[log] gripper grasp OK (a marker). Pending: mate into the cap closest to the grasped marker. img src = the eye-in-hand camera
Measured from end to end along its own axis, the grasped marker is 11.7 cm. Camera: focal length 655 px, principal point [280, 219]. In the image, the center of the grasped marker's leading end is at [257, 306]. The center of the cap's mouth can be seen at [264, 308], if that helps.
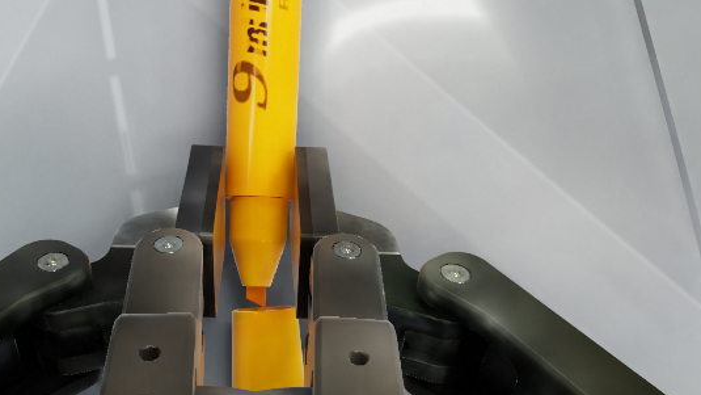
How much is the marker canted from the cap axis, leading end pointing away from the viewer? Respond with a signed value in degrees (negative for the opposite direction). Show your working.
Leading end at [257, 306]
50 mm back along its center line: [264, 101]
If it were straight, that would be at [247, 103]
The difference has a component of 1.4 px toward the viewer
At about 1.03 px/mm, that's 1.4 / 1.03 = 1.4 mm
Its tail end leans asin(1.4 / 50) = 2° that way, so its leading end points away from the viewer
Answer: 2
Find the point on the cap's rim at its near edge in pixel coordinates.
[264, 310]
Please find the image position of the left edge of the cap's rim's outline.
[236, 310]
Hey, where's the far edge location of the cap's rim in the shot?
[264, 307]
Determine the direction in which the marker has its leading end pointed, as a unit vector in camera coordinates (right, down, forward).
[-0.03, 1.00, -0.05]
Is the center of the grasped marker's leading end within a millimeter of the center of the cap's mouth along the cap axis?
Yes
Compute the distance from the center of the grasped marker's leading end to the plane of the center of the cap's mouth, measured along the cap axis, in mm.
0.7
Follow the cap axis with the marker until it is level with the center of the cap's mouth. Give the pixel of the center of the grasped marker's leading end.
[258, 309]
